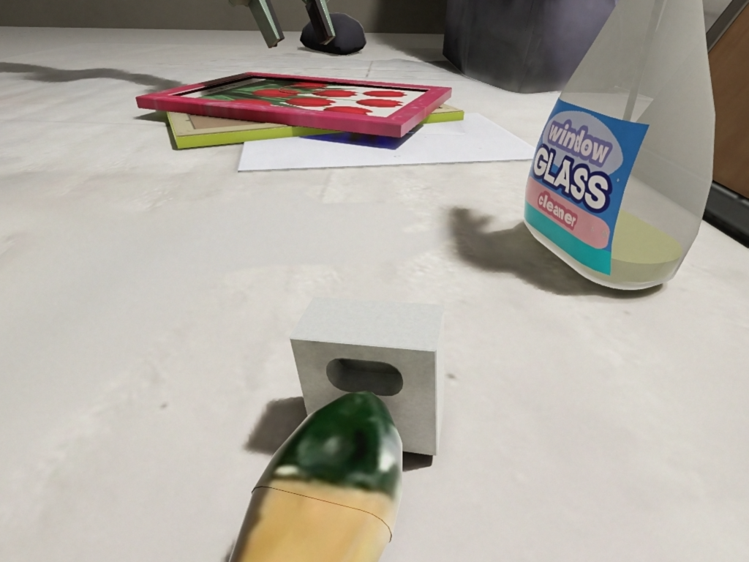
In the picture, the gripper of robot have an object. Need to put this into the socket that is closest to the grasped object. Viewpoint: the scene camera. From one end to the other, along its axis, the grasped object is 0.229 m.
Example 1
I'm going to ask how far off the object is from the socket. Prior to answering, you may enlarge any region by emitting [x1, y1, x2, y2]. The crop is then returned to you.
[170, 222, 510, 562]
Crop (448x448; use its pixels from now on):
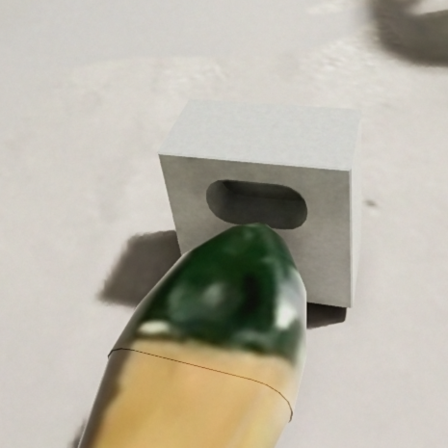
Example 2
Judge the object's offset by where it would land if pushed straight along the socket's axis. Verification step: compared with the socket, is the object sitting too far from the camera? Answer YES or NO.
YES
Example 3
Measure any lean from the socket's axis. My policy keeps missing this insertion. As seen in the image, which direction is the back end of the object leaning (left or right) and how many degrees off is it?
Left, 4 degrees
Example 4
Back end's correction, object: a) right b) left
a
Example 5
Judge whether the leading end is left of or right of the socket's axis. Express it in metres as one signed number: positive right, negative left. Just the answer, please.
+0.0033
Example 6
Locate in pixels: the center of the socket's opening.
[255, 205]
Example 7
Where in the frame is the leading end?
[262, 228]
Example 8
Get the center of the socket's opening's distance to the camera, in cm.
14.7 cm
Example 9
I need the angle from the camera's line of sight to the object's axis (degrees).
49
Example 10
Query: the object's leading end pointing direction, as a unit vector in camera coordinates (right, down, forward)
[0.29, -0.51, 0.81]
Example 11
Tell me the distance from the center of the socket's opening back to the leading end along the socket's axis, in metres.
0.0033
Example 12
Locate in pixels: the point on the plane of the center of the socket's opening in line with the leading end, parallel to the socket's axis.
[265, 218]
